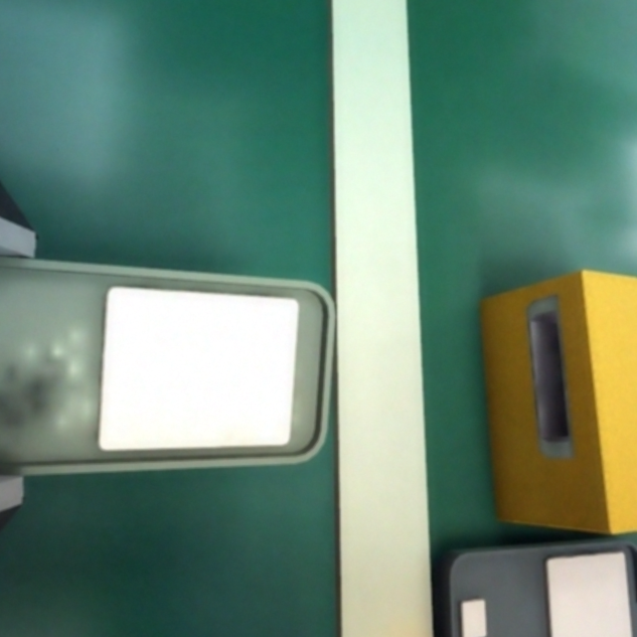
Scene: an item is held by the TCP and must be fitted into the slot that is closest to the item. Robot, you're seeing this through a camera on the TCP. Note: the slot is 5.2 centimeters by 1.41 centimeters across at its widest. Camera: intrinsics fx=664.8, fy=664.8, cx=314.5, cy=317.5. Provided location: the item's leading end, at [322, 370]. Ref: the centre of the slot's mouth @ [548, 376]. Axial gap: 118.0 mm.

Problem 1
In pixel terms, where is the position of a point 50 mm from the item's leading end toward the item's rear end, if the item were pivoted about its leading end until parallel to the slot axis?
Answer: [148, 365]

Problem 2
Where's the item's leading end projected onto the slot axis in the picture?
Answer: [285, 368]

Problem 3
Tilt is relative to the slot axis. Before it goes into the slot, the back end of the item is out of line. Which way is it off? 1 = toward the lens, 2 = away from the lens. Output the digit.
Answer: 2

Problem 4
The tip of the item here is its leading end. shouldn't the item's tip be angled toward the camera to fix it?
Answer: no

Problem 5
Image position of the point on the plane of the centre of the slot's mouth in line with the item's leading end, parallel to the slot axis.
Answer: [600, 378]

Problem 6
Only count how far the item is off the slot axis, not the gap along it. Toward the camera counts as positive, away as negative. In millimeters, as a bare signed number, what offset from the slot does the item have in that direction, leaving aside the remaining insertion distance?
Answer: 24.5

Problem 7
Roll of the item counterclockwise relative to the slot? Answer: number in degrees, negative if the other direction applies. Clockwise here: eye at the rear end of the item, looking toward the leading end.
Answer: -13.6

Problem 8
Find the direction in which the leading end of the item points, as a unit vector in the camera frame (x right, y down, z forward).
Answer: [0.91, 0.05, 0.41]
